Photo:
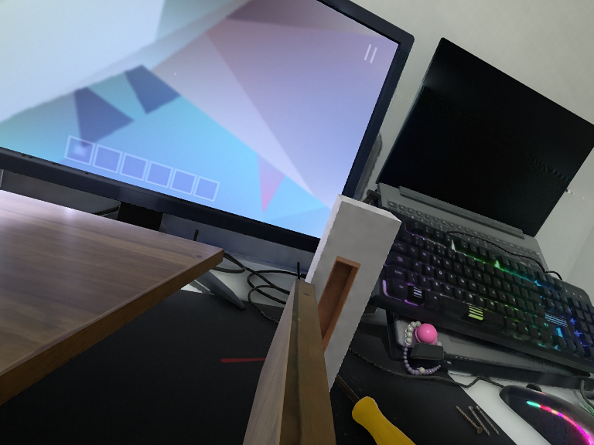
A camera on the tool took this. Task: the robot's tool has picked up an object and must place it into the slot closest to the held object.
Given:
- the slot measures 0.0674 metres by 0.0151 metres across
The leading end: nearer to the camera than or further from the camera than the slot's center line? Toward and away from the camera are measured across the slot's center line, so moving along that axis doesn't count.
Further
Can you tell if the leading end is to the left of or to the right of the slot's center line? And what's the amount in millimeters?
26.6 mm left
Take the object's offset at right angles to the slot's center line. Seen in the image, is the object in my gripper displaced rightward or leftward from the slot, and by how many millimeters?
Leftward, 26.6 mm
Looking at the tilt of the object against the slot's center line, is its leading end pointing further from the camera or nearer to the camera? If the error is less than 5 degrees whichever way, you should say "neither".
Further
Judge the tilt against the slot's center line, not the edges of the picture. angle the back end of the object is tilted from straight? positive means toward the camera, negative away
+8°
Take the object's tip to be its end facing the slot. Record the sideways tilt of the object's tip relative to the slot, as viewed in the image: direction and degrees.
Left, 2°
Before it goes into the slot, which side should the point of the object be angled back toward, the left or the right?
It should be angled back toward the right.
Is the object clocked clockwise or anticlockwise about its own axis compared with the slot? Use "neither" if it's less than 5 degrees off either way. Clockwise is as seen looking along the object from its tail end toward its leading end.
neither
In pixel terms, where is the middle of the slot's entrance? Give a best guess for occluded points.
(329, 309)
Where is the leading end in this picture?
(287, 328)
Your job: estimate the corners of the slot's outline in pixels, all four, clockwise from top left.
(336, 260), (358, 267), (322, 355), (301, 348)
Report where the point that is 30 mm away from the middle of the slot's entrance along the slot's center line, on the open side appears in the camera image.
(331, 331)
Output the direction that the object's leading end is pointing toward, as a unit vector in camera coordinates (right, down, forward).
[0.02, -0.06, 1.00]
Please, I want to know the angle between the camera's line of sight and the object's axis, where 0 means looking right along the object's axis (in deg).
20
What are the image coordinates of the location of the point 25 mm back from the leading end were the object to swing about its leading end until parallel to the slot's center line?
(284, 350)
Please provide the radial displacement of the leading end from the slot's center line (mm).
28.0
